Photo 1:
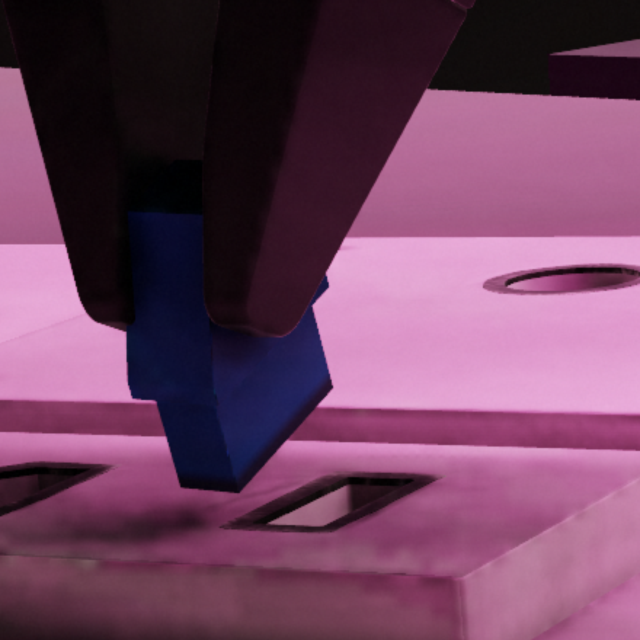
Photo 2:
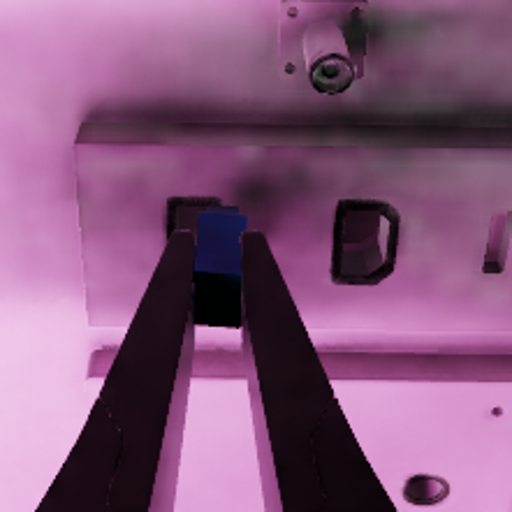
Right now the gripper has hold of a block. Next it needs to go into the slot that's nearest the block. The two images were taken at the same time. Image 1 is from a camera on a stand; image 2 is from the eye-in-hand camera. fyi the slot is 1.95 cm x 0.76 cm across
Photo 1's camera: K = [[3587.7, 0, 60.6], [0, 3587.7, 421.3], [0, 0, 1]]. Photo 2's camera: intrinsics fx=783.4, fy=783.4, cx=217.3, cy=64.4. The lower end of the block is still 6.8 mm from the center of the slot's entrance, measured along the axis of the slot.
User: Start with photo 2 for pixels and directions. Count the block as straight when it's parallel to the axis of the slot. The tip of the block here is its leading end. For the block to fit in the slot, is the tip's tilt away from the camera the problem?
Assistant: Yes

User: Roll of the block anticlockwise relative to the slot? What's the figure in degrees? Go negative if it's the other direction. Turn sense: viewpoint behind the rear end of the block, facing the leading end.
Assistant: -3.8

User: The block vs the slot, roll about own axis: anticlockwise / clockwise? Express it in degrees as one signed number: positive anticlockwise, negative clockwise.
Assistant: -3.8

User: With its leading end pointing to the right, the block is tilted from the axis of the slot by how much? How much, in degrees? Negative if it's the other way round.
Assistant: 1.2

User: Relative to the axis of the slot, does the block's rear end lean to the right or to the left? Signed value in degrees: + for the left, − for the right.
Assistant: 1.2

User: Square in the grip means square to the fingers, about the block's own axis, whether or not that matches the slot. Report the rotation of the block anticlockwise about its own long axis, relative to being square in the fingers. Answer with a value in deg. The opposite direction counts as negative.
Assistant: -5.2

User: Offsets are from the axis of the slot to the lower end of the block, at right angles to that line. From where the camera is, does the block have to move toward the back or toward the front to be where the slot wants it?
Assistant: back

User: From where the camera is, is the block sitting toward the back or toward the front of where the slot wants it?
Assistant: front

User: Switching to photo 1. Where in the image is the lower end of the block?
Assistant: (257, 436)

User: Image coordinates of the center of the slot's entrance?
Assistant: (335, 501)

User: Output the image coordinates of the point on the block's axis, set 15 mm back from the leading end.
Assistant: (220, 297)

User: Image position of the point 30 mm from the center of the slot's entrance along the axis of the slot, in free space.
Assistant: (310, 182)

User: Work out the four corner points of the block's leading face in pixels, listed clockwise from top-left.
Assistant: (275, 383), (333, 387), (239, 493), (179, 487)

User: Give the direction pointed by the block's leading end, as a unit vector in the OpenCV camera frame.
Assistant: [0.25, 0.85, 0.47]

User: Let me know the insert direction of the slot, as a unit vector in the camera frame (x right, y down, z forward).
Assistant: [0.09, 0.98, 0.19]

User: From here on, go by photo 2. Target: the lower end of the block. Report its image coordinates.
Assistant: (219, 248)

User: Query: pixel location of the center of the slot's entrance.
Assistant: (193, 241)

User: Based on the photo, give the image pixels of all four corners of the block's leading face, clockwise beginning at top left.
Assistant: (207, 204), (238, 206), (231, 292), (200, 290)

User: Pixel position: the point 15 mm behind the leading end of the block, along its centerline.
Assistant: (218, 275)

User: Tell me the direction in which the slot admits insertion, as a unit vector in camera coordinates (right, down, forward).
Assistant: [0.01, -0.44, 0.90]

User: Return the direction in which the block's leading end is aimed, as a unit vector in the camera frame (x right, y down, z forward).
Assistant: [0.02, -0.10, 0.99]

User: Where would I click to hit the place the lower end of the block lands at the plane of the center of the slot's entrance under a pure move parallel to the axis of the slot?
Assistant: (219, 228)

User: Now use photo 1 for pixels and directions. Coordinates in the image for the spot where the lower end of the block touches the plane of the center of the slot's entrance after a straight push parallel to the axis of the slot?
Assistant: (263, 508)
